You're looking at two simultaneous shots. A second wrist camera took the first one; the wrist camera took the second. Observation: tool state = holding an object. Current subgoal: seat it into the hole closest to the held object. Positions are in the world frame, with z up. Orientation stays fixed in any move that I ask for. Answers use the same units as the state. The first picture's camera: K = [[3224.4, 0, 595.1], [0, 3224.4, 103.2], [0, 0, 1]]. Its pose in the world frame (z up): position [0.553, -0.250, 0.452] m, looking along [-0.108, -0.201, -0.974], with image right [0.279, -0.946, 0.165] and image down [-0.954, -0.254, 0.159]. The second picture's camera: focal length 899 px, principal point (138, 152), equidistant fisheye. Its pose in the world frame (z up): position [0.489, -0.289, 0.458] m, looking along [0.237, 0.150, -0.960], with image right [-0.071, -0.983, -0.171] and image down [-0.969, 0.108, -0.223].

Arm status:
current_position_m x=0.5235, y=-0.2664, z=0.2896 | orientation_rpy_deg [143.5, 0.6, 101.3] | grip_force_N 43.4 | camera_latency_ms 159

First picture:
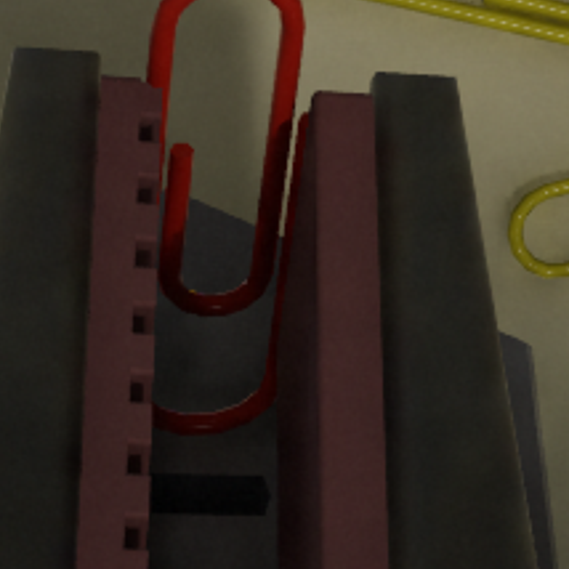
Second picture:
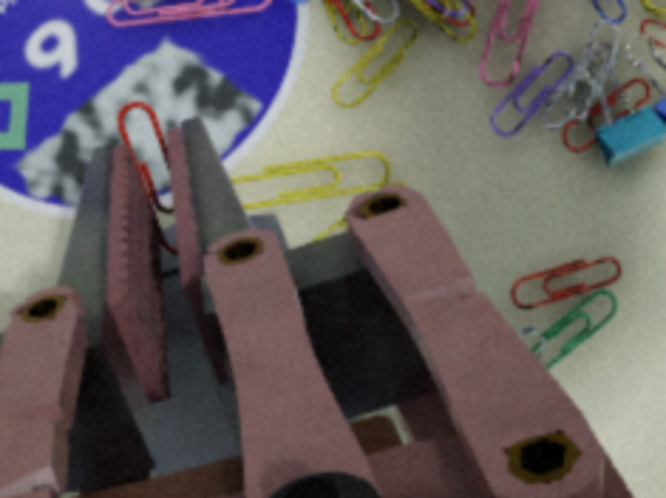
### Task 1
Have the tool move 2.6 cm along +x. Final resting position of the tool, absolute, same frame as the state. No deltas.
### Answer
x=0.5495, y=-0.2664, z=0.2896
